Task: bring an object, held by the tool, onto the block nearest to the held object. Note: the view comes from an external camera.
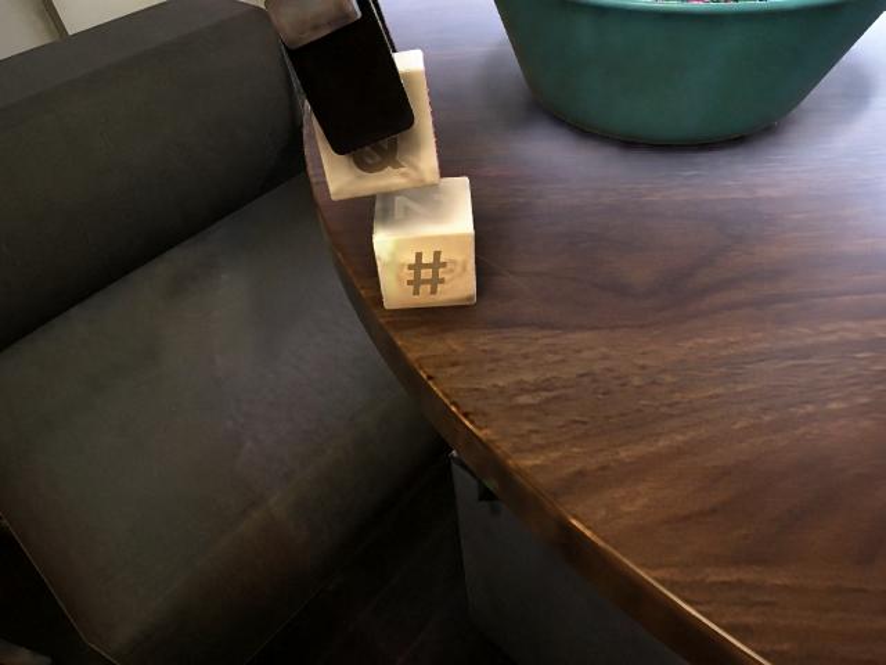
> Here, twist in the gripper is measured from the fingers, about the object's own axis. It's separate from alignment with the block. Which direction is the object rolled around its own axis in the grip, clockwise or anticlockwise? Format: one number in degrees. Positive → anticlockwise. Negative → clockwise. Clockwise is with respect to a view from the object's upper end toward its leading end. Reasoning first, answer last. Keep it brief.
Across its leading end, its midline runs from [336, 183] to [439, 167]
Square in the fingers, that would run from [336, 184] to [439, 167]
So it's rolled about 1° clockwise
Answer: -1
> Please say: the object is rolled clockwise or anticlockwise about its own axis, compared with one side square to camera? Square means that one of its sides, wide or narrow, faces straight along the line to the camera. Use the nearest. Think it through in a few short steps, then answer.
Across its leading end, its midline runs from [336, 183] to [439, 167]
Square to the camera, that would run from [335, 185] to [438, 166]
So it's rolled about 5° clockwise
Answer: Clockwise
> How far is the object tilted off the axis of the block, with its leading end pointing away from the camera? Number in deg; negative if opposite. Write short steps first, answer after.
If it were straight, the object would be seen about 58° from end-on
It's seen about 72° from end-on
Its upper end leans 72 - 58 = 14° further from the camera, so its leading end points nearer to the camera
Answer: -14
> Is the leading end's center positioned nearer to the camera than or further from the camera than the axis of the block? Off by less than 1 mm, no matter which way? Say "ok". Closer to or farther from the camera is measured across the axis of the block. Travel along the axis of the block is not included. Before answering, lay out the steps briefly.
Leading end at [387, 175], block at [422, 204]
Gap along the axis ≈ 13.1 mm
Pushed straight on, it lands at [392, 213]
Its miss has a component of 5.7 px nearer to the camera
Scale that way ≈ 1.93 px/mm
Offset = 5.7 / 1.93 = 3.0 mm
Answer: Nearer
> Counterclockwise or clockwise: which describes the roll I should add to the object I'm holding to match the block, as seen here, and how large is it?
Clockwise, 3°.
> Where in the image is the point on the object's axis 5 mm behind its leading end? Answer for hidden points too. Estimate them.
[384, 158]
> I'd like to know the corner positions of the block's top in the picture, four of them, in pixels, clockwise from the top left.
[376, 180], [468, 174], [474, 231], [371, 237]
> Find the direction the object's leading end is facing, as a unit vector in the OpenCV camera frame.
[0.14, 0.83, 0.54]
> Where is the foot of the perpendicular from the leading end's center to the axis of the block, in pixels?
[418, 166]
